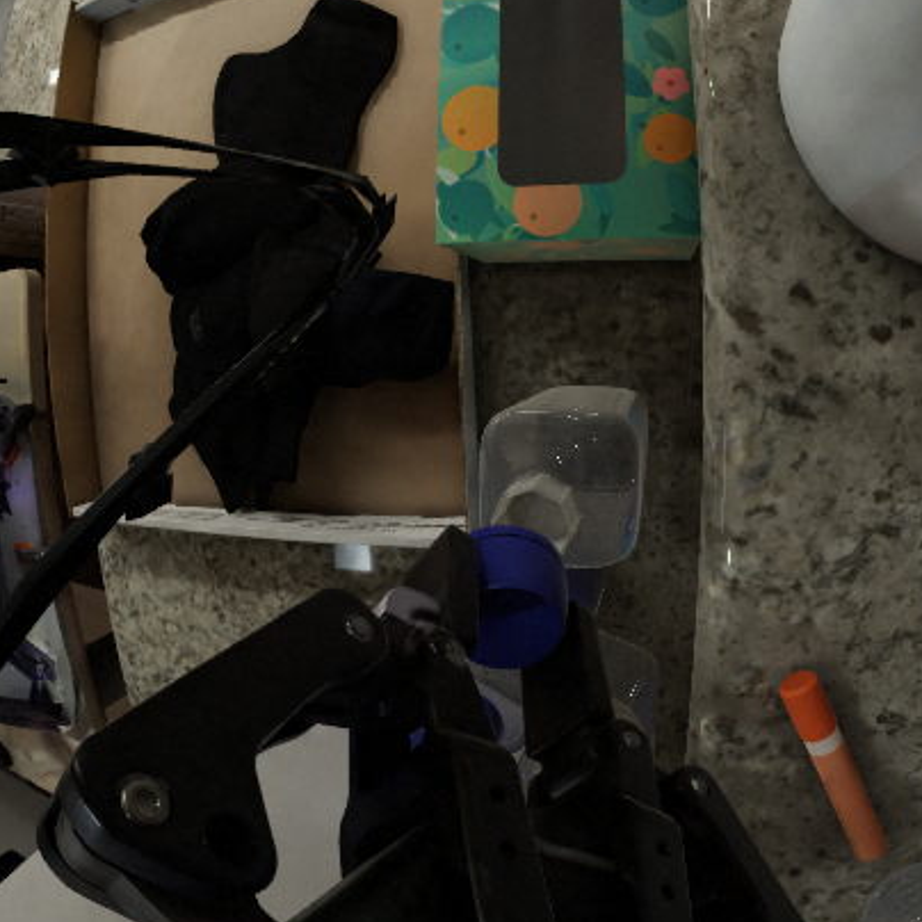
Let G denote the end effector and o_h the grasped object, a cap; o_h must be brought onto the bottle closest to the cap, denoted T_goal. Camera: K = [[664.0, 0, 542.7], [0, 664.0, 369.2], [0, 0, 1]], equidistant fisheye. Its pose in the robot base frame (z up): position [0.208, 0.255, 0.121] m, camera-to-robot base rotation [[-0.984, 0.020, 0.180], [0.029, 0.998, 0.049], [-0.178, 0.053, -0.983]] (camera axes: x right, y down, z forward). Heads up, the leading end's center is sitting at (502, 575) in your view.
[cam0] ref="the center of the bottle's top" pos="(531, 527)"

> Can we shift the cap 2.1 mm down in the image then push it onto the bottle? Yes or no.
No. That move goes the wrong way. Swing the cap's tail end 15° left and 16° up in the image, pivoting on its leading end. Move the cap 2.1 mm up in the image. Then push it straight on.

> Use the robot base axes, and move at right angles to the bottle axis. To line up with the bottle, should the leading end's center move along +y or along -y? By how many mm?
-y, 2.1 mm

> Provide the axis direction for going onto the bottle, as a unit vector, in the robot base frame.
[0.00, 0.00, -1.00]

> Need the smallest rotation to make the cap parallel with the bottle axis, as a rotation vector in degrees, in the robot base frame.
[16, 15, 0]
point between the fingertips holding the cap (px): (499, 595)
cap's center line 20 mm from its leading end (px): (506, 626)
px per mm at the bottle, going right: 3.2
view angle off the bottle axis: 20°
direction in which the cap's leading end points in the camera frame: [-0.09, -0.32, 0.94]
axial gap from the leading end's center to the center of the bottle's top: 36.5 mm
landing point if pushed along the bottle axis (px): (530, 533)
